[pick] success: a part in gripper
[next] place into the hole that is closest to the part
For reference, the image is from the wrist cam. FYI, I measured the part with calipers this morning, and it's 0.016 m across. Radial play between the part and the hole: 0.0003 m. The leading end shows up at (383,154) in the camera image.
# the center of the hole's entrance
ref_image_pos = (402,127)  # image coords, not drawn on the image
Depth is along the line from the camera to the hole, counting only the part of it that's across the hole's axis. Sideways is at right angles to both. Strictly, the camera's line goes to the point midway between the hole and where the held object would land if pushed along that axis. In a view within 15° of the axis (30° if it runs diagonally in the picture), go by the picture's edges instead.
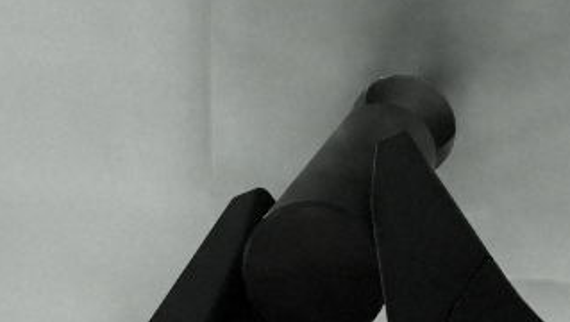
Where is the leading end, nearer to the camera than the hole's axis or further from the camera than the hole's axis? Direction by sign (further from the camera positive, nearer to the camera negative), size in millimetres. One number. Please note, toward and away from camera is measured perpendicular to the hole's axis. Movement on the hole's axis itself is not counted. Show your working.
Leading end at (383,154), hole at (402,127)
Gap along the axis ≈ 9.2 mm
Pushed straight in, it lands at (393,137)
Its miss has a component of 13.9 px further from the camera
Scale that way ≈ 6.05 px/mm
Offset = 13.9 / 6.05 = 2.3 mm
Answer: 2.3
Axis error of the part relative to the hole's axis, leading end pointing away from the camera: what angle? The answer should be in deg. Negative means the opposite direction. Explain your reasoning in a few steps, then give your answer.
Leading end at (383,154)
30 mm back along its center line: (347,217)
If it were straight, that would be at (344,223)
The difference has a component of 5.6 px nearer to the camera
At about 7.62 px/mm, that's 5.6 / 7.62 = 0.7 mm
Its tail end leans asin(0.7 / 30) = 1° that way, so its leading end points further from the camera
Answer: 1
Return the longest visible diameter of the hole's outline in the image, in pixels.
106 px
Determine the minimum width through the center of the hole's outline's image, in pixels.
101 px
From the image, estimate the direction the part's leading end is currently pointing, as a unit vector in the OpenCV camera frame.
[0.14, -0.13, 0.98]
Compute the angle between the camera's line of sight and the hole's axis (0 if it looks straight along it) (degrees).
17°
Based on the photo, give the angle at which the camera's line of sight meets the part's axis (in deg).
17°
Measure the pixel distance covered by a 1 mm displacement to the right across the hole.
6.3
